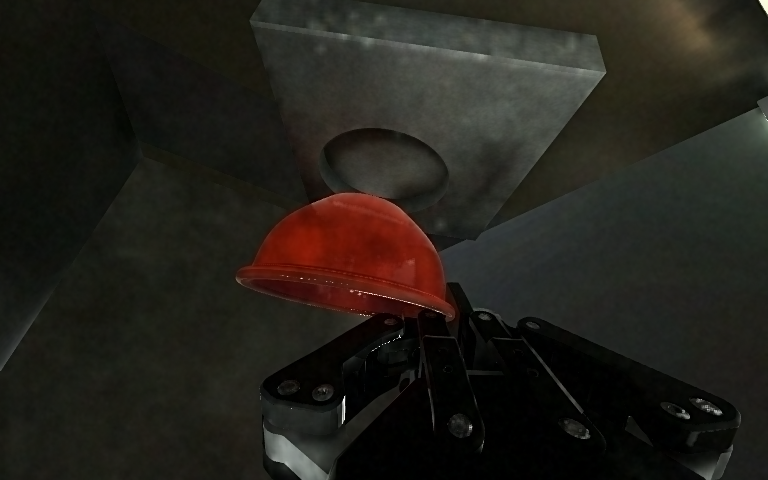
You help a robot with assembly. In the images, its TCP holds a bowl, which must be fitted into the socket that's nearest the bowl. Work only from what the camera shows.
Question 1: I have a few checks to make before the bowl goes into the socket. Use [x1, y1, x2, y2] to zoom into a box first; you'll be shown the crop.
[220, 100, 510, 390]
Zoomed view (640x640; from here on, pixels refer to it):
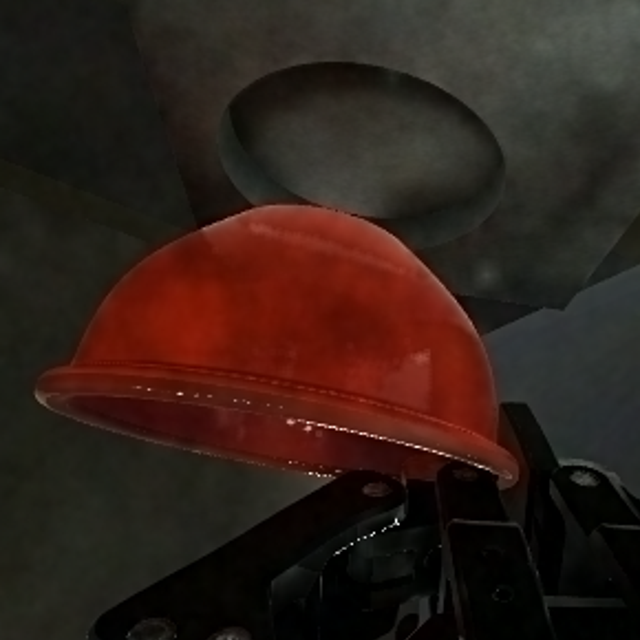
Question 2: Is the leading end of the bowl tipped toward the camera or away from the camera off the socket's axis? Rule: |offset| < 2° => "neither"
toward
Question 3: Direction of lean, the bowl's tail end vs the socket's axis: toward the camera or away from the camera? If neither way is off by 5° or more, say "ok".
away
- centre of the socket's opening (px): (359, 174)
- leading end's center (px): (321, 248)
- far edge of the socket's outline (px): (343, 246)
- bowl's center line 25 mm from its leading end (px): (303, 338)
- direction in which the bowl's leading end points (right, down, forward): [0.16, -0.93, 0.33]
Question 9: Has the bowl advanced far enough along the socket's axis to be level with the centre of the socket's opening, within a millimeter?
no
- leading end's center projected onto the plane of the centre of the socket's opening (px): (337, 172)
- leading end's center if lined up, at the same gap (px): (345, 251)
